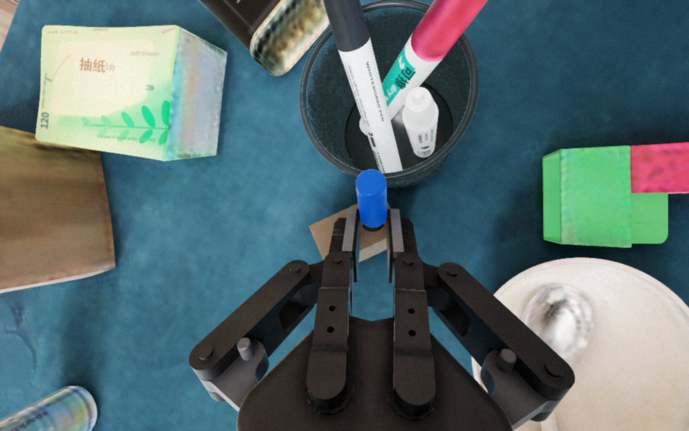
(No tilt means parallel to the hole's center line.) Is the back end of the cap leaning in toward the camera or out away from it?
away

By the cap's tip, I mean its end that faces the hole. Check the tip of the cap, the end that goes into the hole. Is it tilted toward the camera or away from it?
Toward the camera

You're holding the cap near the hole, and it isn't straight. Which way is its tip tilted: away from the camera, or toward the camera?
toward

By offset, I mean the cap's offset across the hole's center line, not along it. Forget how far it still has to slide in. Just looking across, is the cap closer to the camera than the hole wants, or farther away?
closer

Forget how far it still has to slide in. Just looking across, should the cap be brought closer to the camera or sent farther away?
farther away

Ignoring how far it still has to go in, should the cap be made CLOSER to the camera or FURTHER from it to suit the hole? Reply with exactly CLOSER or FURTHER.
FURTHER
